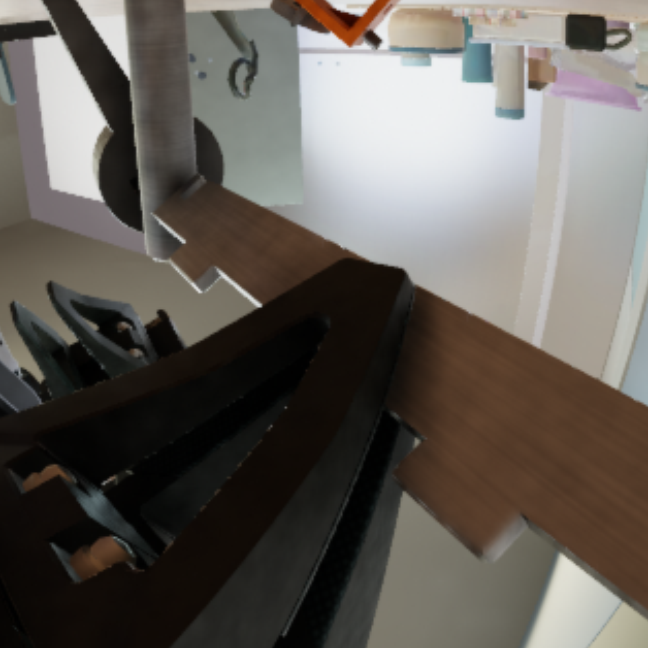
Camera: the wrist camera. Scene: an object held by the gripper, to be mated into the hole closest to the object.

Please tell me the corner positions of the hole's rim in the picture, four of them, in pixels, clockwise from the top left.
(128, 181), (184, 146), (196, 166), (141, 201)
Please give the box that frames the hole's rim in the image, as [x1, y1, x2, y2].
[128, 146, 196, 201]
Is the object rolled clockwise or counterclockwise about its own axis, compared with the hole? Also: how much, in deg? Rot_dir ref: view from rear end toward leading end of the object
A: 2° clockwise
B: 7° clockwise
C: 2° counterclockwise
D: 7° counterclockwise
D
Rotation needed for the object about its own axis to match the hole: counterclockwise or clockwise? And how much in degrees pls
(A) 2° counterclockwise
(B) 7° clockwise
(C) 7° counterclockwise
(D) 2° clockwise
B
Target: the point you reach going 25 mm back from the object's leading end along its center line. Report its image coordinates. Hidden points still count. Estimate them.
(207, 217)
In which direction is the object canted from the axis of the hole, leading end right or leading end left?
Left
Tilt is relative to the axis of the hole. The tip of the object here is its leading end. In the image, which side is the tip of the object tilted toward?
Left
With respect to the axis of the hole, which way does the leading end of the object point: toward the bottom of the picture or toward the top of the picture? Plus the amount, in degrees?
Down, 3°
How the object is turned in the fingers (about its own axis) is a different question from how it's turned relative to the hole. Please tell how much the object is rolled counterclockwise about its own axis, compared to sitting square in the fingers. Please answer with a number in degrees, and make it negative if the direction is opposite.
+1
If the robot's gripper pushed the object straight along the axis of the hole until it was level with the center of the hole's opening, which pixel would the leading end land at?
(160, 178)
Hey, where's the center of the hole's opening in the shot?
(162, 173)
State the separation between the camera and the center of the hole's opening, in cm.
21.5 cm
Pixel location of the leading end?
(178, 198)
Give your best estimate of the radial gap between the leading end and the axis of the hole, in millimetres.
2 mm
